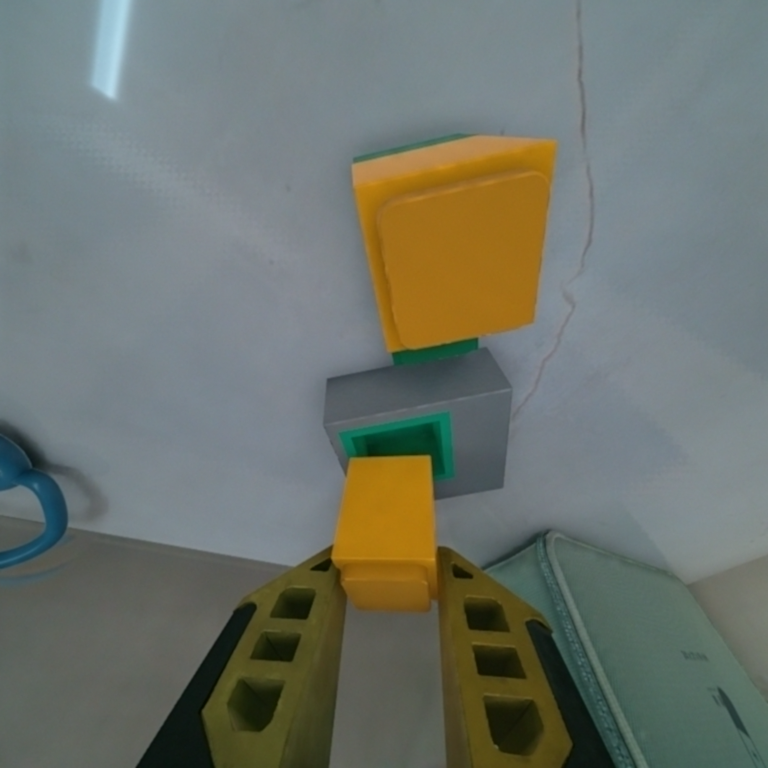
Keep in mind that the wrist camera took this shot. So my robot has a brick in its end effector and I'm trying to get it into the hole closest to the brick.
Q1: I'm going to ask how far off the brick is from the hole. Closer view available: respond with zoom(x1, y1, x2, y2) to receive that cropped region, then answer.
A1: zoom(250, 370, 500, 620)
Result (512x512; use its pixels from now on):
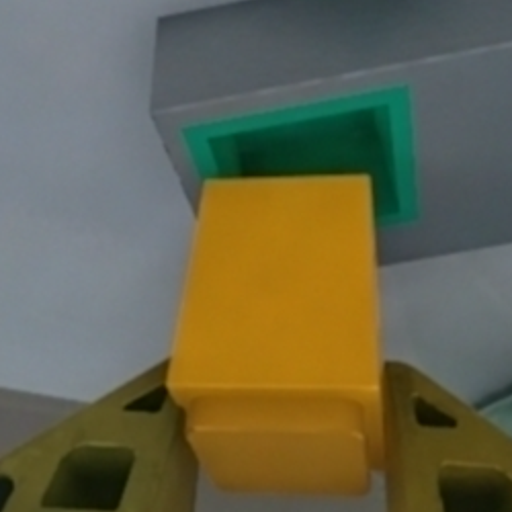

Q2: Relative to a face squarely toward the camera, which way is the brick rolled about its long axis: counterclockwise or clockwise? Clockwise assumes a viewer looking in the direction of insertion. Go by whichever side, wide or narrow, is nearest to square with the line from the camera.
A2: Counterclockwise

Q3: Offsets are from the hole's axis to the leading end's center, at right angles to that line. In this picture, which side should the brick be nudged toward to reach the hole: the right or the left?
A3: It should be nudged toward the right.

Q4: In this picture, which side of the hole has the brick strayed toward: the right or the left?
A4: It has strayed toward the left.

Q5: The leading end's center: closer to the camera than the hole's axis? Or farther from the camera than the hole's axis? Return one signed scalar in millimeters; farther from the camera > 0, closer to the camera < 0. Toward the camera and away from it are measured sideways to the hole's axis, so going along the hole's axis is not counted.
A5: 6

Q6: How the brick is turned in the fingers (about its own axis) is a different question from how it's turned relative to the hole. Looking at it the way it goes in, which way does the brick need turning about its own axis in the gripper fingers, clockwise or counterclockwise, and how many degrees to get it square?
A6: 5° clockwise

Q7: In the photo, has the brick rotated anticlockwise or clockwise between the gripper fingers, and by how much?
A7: It has rotated 5° anticlockwise between the fingers.

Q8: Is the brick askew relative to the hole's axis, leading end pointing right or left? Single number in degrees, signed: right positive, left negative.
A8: 9

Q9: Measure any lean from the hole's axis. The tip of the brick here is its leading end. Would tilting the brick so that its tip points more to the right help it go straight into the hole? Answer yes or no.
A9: no

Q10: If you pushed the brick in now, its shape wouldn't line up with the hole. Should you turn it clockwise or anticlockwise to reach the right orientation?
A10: Turn it anticlockwise.
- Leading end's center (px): (295, 226)
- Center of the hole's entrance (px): (310, 178)
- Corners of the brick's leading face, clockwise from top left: (204, 179), (369, 174), (376, 269), (233, 270)
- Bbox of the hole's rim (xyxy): [206, 103, 400, 241]
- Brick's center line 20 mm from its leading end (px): (290, 320)
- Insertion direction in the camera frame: [-0.09, -0.62, 0.78]
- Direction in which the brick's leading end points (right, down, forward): [0.07, -0.62, 0.78]
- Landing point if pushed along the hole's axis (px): (291, 199)
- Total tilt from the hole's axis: 9 degrees
